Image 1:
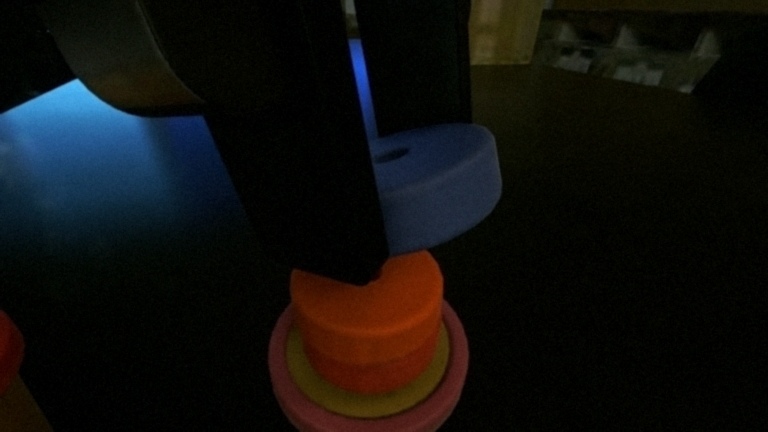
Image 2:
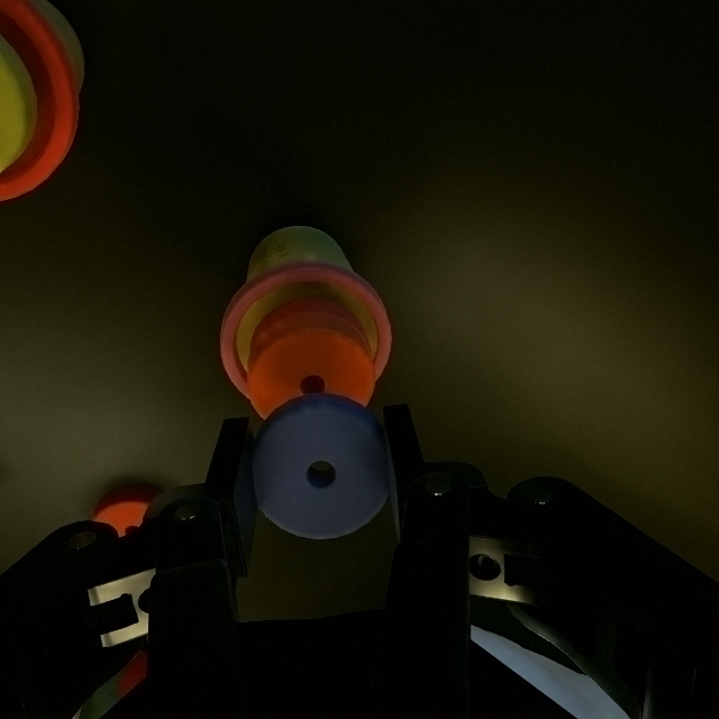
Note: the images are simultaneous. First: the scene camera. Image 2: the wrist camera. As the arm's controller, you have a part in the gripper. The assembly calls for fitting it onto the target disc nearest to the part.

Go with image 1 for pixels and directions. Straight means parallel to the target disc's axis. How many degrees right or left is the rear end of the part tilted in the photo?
19° left.
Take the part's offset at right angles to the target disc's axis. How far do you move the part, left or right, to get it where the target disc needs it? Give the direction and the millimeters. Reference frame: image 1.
8 mm left
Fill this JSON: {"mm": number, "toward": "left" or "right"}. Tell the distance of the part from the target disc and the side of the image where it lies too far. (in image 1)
{"mm": 8, "toward": "right"}
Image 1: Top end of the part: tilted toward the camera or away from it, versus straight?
Away
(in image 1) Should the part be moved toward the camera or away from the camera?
away from the camera
